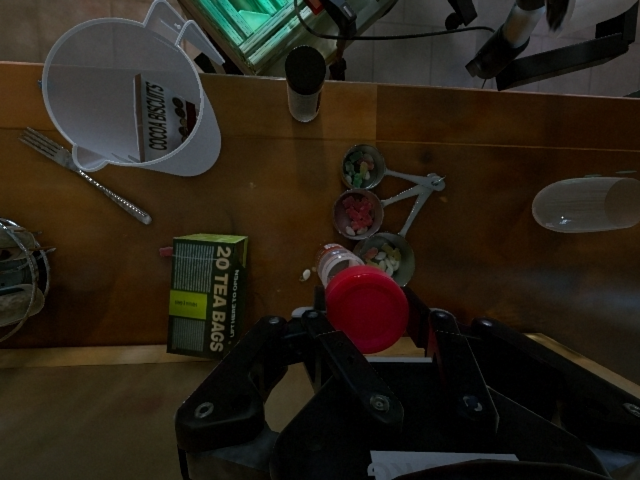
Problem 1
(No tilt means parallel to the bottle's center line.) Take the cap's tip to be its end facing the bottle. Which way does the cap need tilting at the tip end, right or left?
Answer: Left
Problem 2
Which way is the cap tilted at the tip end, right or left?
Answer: Right
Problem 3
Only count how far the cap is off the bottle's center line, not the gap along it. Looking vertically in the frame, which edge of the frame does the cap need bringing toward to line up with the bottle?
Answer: The bottom edge
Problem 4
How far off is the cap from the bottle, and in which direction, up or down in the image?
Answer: 6 mm up
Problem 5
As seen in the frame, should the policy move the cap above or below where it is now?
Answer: Below
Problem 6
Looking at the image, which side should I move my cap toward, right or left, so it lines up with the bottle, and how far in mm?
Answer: Right, 8 mm
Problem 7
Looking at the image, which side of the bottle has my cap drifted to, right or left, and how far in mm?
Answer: Left, 8 mm
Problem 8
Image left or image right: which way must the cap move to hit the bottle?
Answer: Image right
